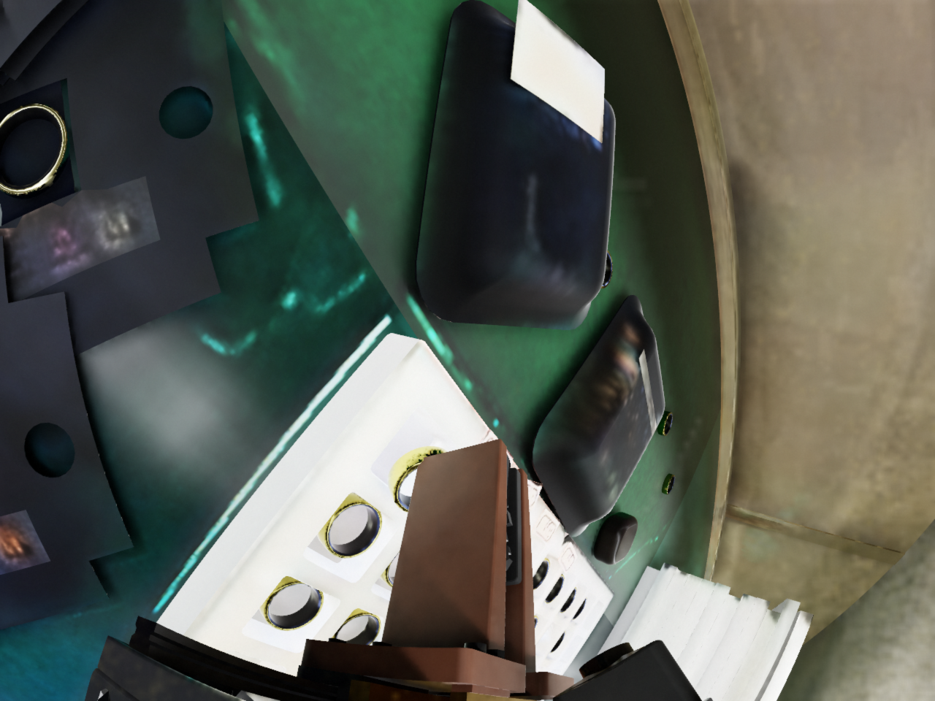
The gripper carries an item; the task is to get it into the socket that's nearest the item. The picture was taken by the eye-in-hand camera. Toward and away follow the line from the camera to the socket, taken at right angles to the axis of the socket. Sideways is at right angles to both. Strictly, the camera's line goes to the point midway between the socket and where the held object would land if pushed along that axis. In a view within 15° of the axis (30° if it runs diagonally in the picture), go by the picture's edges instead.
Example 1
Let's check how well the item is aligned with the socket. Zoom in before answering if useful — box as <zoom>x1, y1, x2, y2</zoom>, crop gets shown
<zoom>290, 350, 480, 540</zoom>
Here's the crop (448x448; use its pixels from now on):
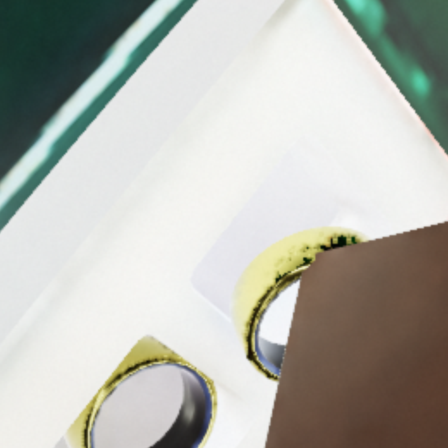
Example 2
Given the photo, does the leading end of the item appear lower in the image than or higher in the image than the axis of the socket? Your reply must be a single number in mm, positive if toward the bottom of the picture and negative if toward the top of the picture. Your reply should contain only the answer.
3.8
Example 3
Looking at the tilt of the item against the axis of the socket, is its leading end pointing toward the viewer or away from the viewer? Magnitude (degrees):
5° away
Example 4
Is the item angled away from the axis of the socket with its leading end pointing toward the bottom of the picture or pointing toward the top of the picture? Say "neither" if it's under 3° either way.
up
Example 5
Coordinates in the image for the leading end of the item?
x=309, y=292
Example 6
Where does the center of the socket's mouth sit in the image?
x=298, y=255
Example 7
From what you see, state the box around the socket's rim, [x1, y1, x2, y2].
[185, 129, 395, 370]
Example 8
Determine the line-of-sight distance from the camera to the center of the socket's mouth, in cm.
15.0 cm
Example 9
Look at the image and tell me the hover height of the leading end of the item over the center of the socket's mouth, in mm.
8.2
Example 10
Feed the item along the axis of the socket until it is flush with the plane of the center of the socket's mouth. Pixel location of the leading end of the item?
x=274, y=271
